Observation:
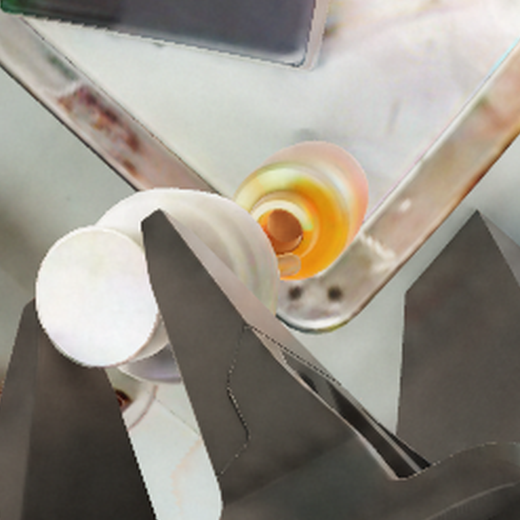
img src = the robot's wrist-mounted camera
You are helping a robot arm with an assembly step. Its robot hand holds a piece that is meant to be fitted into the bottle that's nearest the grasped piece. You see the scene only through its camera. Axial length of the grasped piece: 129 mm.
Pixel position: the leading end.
x=291, y=264

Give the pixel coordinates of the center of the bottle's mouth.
x=278, y=231

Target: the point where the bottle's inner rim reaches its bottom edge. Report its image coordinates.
x=277, y=255

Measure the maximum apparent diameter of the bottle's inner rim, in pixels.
47

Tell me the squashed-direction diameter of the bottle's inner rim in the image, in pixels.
45

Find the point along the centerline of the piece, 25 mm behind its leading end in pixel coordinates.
x=269, y=267

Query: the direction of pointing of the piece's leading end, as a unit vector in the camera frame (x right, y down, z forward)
[0.40, 0.07, 0.91]

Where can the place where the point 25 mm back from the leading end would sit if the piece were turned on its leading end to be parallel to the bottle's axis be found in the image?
x=277, y=282

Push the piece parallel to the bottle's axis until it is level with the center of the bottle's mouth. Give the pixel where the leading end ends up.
x=293, y=261

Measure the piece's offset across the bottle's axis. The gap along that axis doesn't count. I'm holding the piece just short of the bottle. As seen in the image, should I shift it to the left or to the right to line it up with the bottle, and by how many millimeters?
To the left, 5.0 mm

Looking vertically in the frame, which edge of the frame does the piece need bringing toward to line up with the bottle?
The top edge

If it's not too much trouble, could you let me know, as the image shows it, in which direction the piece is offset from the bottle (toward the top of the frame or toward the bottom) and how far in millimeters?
Toward the bottom of the frame, 9.1 mm

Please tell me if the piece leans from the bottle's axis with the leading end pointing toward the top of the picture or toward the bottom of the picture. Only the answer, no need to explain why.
Down

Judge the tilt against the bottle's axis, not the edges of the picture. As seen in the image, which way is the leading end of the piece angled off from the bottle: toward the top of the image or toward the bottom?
bottom
